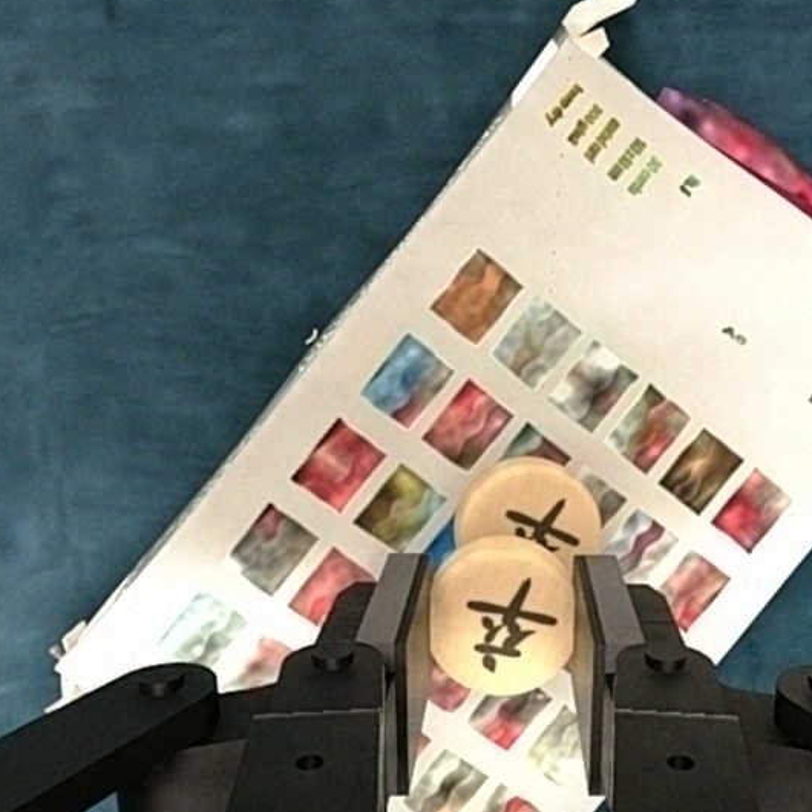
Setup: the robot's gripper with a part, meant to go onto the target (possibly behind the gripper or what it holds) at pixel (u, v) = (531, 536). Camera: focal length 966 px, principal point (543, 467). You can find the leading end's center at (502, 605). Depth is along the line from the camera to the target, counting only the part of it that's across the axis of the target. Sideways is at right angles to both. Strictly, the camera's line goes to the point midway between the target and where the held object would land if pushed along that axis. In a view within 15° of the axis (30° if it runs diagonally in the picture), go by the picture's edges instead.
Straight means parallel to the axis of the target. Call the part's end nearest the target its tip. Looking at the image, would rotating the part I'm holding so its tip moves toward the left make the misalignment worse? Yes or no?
No

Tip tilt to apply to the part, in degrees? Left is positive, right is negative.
+7°

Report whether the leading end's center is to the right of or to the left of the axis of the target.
left

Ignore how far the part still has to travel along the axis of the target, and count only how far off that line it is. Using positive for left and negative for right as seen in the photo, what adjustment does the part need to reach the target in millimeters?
-10.0 mm

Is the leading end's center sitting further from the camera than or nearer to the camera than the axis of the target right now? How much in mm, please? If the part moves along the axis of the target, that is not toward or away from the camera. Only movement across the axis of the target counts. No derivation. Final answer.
7.7 mm further

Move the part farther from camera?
No
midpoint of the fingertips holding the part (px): (502, 626)
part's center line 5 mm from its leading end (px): (502, 614)
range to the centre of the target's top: 16.7 cm
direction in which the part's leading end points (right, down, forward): [-0.03, -0.18, 0.98]
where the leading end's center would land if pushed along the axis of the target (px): (501, 601)
